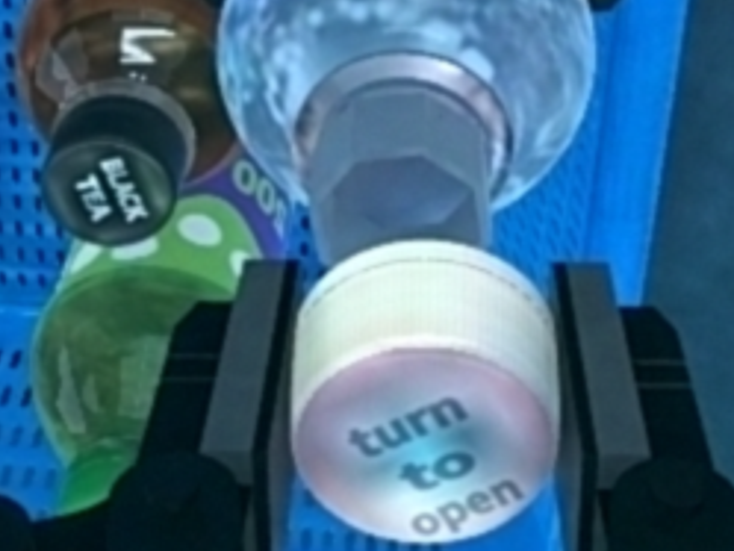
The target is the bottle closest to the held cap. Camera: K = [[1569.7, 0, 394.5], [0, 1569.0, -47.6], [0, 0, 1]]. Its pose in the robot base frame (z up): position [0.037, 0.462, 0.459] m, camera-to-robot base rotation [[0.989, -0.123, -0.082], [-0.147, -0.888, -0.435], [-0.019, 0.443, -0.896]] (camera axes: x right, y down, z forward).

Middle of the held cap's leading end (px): (425, 346)
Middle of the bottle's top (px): (400, 222)
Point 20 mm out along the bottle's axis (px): (397, 319)
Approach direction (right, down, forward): [0.02, -0.44, 0.90]
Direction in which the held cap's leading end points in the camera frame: [0.02, -0.44, 0.90]
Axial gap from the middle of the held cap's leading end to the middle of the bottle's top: 29.1 mm
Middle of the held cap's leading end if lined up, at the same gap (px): (396, 369)
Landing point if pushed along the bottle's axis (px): (425, 202)

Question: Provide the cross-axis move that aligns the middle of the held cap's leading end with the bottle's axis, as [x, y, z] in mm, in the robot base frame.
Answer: [-3.8, -2.9, 0.0]

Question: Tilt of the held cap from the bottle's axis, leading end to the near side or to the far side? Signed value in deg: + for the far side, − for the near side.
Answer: 0.2

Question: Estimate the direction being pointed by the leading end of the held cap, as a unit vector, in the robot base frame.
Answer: [0.00, 0.00, -1.00]

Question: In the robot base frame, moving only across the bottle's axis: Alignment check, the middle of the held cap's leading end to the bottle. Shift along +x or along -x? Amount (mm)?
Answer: 3.8 mm -x

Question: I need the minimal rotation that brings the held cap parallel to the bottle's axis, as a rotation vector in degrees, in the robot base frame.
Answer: [0, 0, 0]

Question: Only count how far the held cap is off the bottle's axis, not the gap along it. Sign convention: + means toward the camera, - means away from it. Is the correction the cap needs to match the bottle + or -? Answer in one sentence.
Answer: The correction is -.

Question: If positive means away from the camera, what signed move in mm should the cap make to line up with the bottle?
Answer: +3.5 mm
